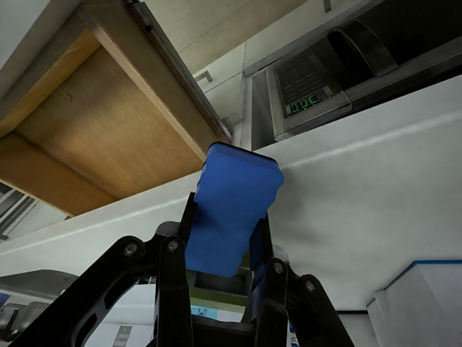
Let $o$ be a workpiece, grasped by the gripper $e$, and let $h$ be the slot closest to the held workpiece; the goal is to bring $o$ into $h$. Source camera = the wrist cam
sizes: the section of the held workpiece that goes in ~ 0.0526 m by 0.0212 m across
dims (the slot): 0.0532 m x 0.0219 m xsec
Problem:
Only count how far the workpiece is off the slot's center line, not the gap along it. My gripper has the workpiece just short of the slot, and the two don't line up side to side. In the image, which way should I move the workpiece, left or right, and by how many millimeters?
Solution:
Right, 20 mm

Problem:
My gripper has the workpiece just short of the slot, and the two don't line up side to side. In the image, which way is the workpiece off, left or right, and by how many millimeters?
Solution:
Left, 20 mm

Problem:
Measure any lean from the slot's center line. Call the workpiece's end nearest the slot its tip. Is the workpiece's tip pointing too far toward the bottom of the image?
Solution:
Yes

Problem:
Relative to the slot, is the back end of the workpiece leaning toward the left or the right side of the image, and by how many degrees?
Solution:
Toward the right side, 3 degrees

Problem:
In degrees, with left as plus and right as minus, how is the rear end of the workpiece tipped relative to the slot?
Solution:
-3°

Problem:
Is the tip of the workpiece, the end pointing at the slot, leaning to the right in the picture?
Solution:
No

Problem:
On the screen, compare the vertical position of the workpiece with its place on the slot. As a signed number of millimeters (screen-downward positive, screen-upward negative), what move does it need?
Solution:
+10 mm

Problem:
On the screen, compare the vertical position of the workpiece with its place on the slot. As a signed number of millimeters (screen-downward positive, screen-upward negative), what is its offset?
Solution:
-10 mm
